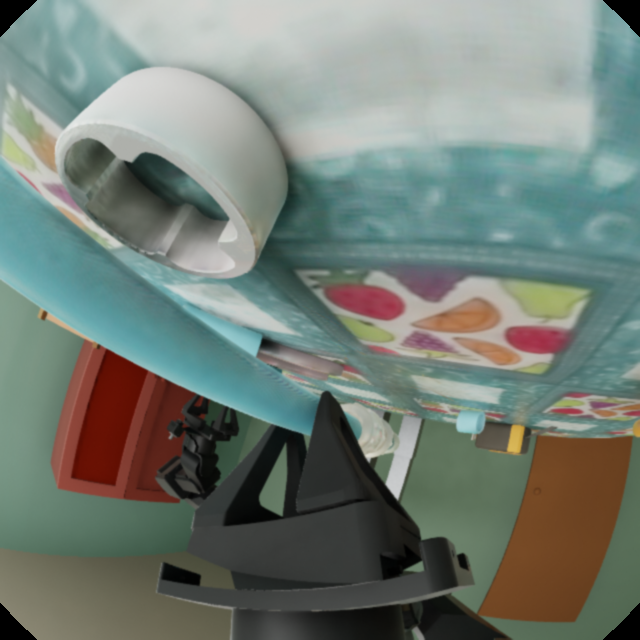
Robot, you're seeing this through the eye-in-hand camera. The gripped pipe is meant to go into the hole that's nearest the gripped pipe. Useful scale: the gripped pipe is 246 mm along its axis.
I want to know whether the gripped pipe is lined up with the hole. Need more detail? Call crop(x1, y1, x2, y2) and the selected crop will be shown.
crop(290, 390, 400, 500)
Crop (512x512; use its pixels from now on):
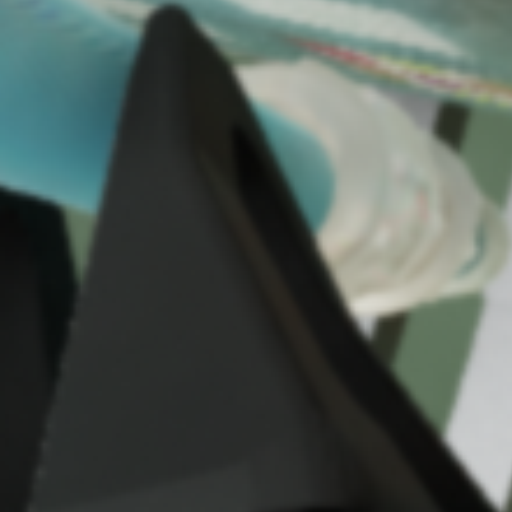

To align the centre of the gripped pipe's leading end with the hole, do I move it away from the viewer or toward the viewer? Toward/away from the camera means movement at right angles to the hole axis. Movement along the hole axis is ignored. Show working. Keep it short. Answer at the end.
Leading end at [268, 190], hole at [266, 172]
Gap along the axis ≈ 8.3 mm
Pushed straight in, it lands at [284, 196]
Its miss has a component of 26.7 px toward the viewer
Scale that way ≈ 6.38 px/mm
Offset = 26.7 / 6.38 = 4.2 mm
Answer: away

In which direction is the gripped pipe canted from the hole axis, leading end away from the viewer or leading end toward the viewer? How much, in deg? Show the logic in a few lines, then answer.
If it were straight, the gripped pipe would be seen about 17° from end-on
It's seen about 24° from end-on
Its back end leans 24 - 17 = 7° away from the viewer, so its leading end points toward the viewer
Answer: toward, 7 degrees

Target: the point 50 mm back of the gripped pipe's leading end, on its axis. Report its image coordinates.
[103, 117]

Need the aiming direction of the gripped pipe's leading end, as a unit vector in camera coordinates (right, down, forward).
[0.45, 0.48, 0.75]

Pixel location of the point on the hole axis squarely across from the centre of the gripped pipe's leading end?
[250, 165]

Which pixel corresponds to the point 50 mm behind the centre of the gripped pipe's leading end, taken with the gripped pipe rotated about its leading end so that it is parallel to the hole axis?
[142, 137]
